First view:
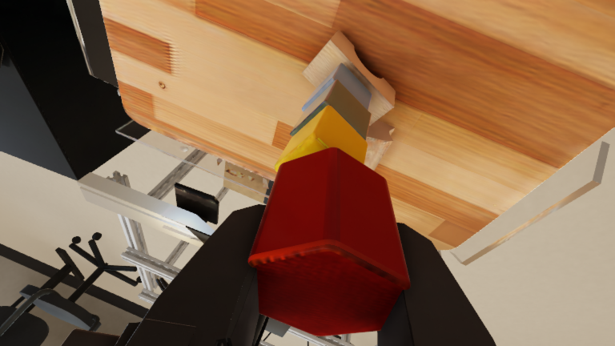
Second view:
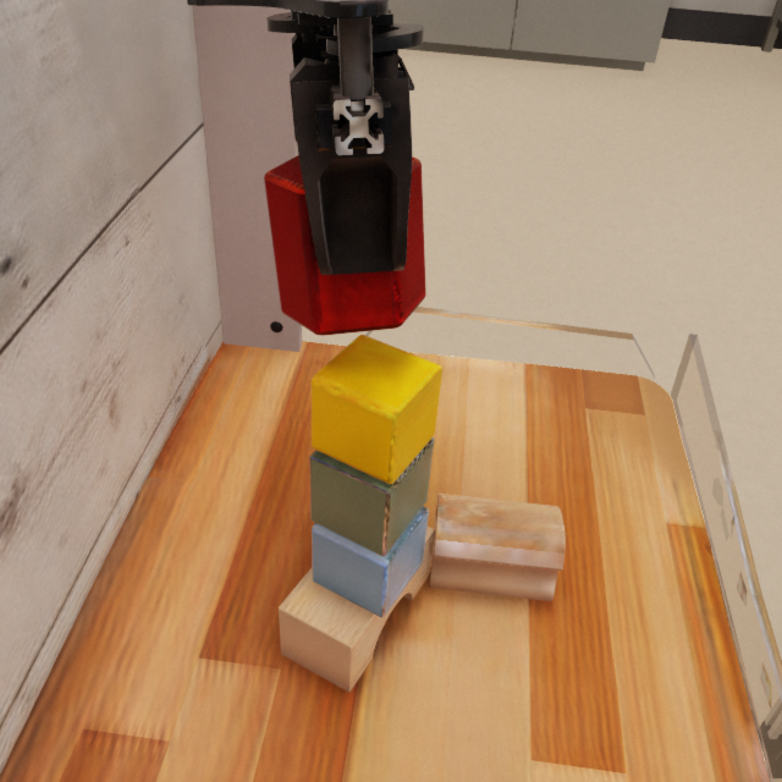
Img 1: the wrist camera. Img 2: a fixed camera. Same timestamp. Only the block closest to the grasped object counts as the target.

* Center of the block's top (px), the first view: (314,174)
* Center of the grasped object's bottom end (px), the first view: (328,194)
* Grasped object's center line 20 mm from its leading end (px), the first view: (326,235)
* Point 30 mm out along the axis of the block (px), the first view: (293,226)
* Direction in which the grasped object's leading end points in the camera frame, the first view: [0.10, -0.58, 0.81]
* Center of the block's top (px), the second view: (378,369)
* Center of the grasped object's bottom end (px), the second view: (354,306)
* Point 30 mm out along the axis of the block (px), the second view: (382,282)
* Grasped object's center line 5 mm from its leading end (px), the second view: (352,290)
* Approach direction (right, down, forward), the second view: [-0.05, 0.78, 0.63]
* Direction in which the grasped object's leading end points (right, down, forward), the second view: [0.05, 0.87, 0.49]
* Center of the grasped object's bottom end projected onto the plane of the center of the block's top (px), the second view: (352,352)
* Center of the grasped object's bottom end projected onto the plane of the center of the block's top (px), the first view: (337,167)

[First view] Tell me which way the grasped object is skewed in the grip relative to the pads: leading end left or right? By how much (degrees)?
1 degree left

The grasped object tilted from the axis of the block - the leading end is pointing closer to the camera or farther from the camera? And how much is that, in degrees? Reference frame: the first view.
7 degrees farther

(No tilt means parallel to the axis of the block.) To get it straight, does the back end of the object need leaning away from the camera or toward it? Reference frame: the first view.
Away from the camera

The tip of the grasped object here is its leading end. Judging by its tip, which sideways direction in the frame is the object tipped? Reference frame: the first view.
Left

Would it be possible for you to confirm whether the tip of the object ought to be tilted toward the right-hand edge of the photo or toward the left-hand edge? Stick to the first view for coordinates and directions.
It ought to be tilted toward the right-hand edge.

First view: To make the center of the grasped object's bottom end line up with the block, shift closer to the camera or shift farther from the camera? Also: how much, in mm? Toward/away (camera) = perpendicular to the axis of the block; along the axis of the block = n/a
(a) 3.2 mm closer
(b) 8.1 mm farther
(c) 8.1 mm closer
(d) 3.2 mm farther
b

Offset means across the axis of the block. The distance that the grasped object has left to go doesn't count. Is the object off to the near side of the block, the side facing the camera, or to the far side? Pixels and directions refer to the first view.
near

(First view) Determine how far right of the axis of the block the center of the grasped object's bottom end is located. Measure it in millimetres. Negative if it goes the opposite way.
7.9

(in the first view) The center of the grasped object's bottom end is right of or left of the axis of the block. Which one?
Right
